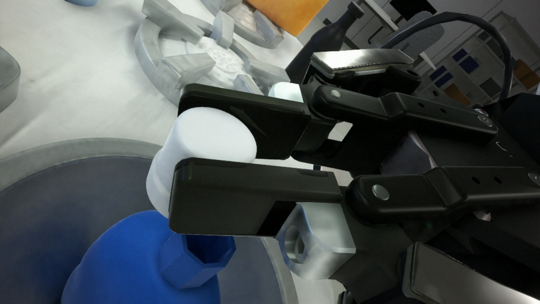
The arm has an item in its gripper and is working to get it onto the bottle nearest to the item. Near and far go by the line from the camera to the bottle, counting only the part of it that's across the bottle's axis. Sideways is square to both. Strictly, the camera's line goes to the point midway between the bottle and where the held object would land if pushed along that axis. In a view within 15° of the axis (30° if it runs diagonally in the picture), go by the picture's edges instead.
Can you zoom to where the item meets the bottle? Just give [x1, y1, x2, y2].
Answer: [80, 84, 300, 304]
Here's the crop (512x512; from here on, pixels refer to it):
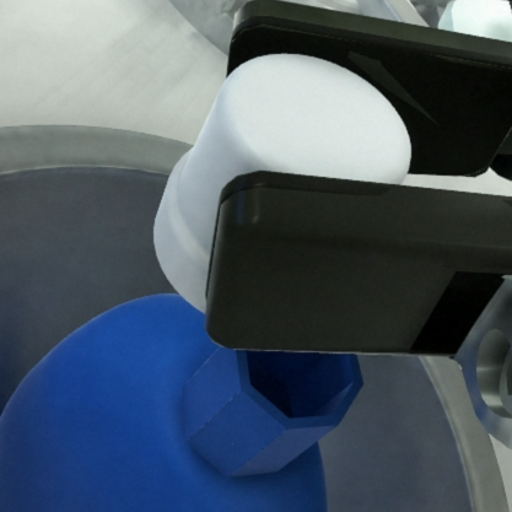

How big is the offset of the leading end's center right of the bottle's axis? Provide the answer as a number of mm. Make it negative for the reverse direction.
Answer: -14.6

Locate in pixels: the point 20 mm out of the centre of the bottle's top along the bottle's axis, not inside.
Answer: (379, 290)

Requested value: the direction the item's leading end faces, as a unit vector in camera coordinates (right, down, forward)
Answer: [-0.45, 0.66, 0.60]

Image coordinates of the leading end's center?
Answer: (259, 243)

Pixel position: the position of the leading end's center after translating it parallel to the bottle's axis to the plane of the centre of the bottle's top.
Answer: (216, 293)

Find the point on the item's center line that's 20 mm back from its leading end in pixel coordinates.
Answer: (314, 135)

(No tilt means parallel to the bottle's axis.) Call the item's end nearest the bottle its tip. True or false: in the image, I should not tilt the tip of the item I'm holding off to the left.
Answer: False

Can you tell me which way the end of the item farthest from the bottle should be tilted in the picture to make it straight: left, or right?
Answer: Right

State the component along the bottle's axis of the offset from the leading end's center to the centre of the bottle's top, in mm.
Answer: 13.1 mm

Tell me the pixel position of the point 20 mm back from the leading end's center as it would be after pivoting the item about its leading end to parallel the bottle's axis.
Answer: (341, 150)

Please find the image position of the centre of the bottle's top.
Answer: (301, 359)
